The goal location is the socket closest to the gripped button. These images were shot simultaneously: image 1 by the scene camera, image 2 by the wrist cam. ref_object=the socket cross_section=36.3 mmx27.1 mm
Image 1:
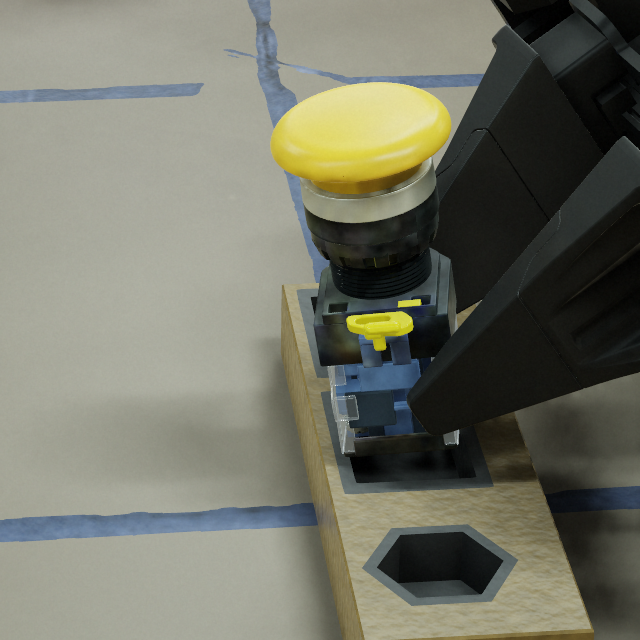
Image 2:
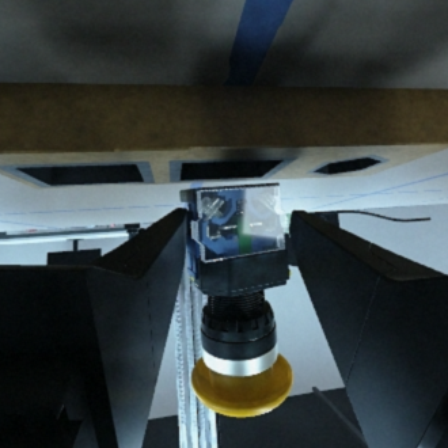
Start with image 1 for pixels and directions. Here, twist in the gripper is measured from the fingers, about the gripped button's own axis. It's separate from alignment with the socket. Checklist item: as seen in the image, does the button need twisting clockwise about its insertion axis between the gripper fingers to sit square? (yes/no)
No
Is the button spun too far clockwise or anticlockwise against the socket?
clockwise
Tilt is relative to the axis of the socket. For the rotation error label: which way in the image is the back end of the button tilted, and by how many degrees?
Left, 9°
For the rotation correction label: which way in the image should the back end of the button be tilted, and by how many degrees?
Right, 9°
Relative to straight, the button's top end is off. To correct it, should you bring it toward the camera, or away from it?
away
